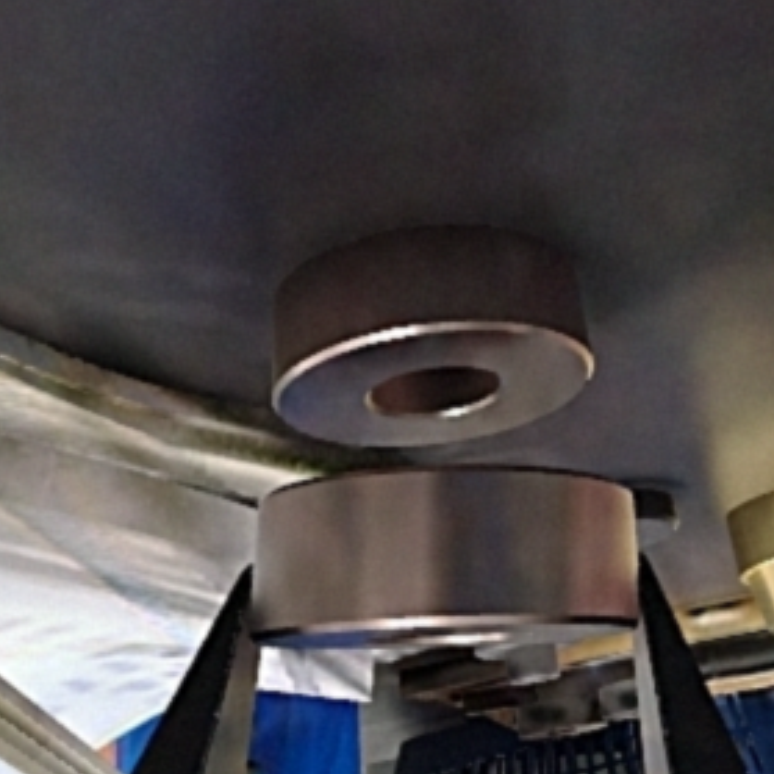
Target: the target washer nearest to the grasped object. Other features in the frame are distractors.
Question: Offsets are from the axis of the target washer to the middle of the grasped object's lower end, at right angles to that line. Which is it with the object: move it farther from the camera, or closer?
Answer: Move it farther from the camera, 11 mm.

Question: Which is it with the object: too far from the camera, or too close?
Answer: Too close to the camera, 11 mm.

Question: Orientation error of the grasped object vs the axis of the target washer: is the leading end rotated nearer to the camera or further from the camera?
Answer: Nearer

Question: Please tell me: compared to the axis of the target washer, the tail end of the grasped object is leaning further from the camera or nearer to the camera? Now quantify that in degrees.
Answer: 6° further

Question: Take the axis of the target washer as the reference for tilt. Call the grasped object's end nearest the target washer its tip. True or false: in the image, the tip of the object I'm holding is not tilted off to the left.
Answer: True
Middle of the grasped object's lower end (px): [448, 498]
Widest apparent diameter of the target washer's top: 325 px
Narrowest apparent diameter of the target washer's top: 115 px
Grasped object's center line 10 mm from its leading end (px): [447, 600]
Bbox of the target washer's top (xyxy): [270, 327, 594, 448]
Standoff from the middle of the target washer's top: 16 mm
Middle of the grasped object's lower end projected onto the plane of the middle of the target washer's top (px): [435, 360]
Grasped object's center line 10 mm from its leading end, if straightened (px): [457, 597]
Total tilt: 8°
